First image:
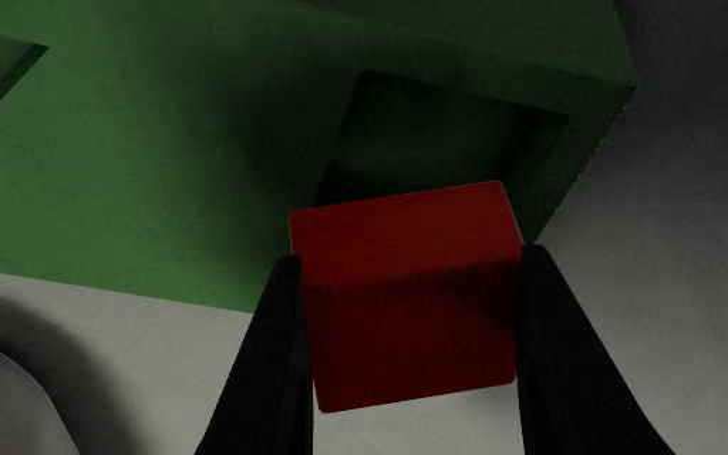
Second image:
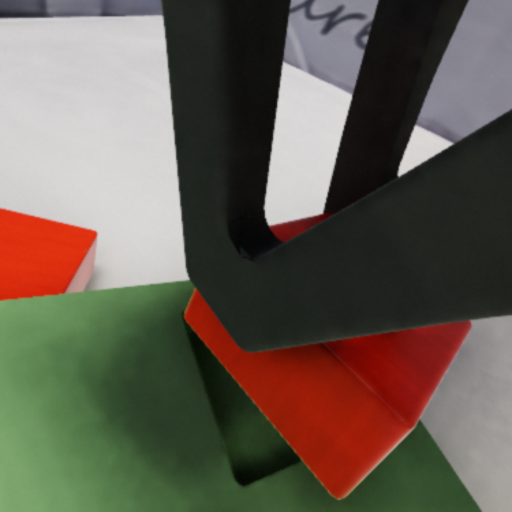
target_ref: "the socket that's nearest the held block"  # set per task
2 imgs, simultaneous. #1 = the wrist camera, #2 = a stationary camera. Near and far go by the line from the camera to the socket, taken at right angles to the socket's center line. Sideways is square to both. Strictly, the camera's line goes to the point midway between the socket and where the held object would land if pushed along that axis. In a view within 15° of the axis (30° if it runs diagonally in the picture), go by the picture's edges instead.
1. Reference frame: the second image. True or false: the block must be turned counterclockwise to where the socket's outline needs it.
False
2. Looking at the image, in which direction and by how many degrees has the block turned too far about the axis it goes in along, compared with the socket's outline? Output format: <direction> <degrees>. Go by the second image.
counterclockwise 20
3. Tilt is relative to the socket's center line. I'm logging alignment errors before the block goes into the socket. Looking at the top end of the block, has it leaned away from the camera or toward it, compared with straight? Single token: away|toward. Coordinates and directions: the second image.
away
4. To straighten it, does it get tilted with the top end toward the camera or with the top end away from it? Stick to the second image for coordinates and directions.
Top toward
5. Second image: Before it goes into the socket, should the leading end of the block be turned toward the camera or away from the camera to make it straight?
away
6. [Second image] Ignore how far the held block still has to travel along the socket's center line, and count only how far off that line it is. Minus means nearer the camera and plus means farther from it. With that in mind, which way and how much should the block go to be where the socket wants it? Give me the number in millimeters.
+7.2 mm
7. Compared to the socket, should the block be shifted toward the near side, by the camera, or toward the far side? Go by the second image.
Toward the far side, 7.2 mm.
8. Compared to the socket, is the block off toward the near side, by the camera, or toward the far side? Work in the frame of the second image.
Toward the near side, 7.2 mm.
